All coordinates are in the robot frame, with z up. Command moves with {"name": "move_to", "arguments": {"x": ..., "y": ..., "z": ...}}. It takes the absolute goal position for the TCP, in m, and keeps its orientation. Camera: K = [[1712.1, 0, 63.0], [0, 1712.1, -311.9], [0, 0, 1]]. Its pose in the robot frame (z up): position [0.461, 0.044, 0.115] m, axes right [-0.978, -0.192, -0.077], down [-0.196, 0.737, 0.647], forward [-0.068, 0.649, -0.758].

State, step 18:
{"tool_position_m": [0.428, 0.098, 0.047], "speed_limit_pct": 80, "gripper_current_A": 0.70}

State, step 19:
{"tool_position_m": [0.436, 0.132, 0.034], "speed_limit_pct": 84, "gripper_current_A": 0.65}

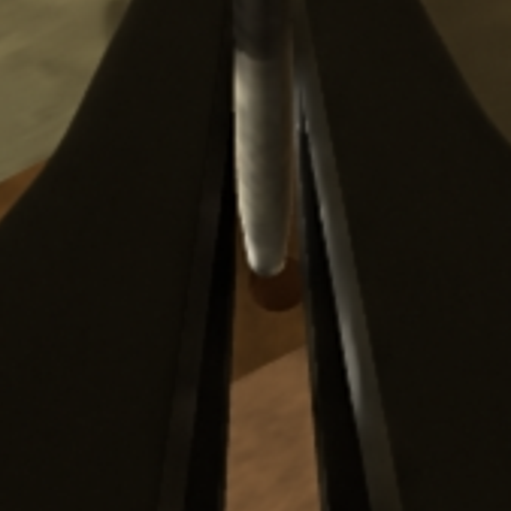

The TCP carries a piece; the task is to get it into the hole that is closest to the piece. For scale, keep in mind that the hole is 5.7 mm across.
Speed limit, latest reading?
84%

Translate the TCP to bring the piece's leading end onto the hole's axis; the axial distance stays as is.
{"name": "move_to", "arguments": {"x": 0.436, "y": 0.132, "z": 0.034}}
